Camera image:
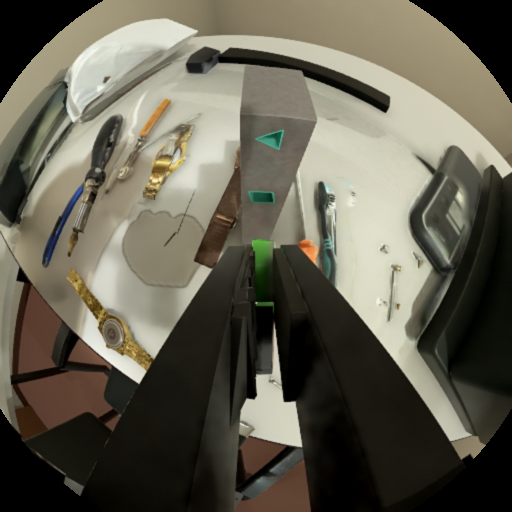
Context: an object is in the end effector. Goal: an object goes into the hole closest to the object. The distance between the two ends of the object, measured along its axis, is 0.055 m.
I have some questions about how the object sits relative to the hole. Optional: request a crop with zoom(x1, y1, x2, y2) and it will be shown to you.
zoom(160, 140, 370, 350)
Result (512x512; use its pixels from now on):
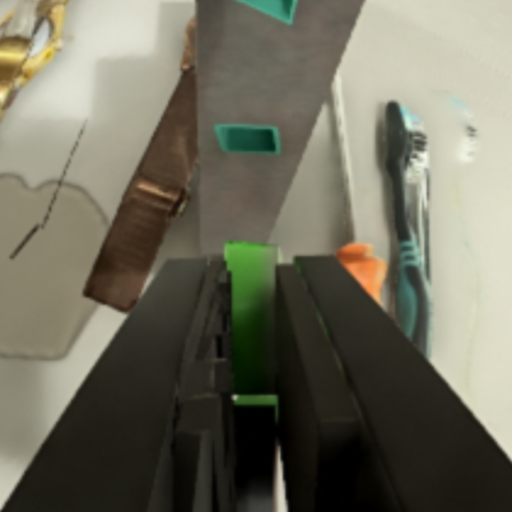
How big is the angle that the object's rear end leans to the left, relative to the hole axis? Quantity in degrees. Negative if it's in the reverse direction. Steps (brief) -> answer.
Leading end at (254, 245)
30 mm back along its center line: (253, 423)
If it were straight, that would be at (254, 423)
The difference has a component of 0.9 px to the left
At about 6.16 px/mm, that's 0.9 / 6.16 = 0.1 mm
Its rear end leans asin(0.1 / 30) = 0° that way
So: 0
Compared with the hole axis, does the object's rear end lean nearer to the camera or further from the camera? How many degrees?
0°
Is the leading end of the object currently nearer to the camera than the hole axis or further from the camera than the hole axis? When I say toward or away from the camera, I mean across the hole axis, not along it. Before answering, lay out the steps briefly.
Leading end at (254, 245), hole at (249, 140)
Gap along the axis ≈ 24.2 mm
Pushed straight in, it lands at (253, 122)
Its miss has a component of 17.4 px nearer to the camera
Scale that way ≈ 2.52 px/mm
Offset = 17.4 / 2.52 = 6.9 mm
So: Nearer
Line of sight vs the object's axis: 73°
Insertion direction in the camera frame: [0.01, -0.98, 0.22]
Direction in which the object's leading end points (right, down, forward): [0.01, -0.98, 0.22]
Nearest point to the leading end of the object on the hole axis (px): (250, 256)
